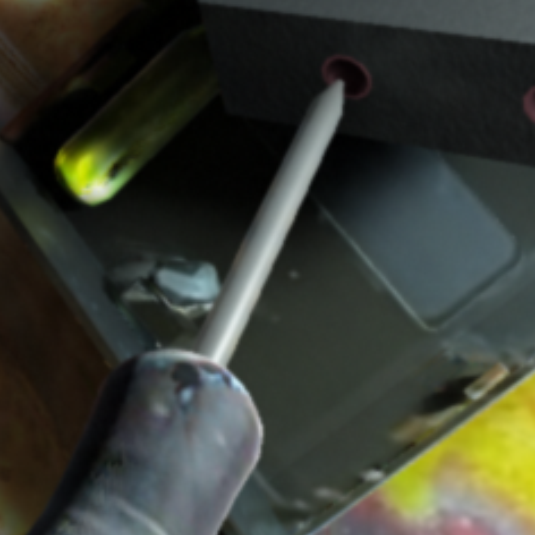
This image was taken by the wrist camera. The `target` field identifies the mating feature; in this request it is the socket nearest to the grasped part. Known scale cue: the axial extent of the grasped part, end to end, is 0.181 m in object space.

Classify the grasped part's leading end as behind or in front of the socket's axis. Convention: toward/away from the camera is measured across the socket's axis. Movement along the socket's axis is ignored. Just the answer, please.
In front

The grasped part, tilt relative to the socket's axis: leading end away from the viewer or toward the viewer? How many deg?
Away, 12°

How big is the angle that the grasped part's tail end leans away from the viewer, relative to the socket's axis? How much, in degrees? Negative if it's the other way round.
-12

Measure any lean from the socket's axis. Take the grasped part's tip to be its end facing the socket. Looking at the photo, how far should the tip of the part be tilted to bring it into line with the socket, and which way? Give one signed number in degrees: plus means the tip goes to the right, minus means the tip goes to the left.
4°

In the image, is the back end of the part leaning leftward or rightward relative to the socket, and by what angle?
Rightward, 4°

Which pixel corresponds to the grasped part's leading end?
[338, 83]

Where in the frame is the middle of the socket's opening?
[346, 77]

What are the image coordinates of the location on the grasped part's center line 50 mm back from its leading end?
[248, 265]

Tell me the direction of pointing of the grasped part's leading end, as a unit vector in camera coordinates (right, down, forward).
[0.39, -0.68, 0.62]

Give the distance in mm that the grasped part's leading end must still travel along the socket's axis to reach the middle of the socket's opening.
3.7 mm

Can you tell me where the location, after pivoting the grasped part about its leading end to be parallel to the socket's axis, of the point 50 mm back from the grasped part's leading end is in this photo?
[204, 288]

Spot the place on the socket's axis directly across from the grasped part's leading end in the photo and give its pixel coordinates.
[337, 90]

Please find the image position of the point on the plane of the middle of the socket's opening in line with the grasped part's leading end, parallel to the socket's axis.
[347, 69]
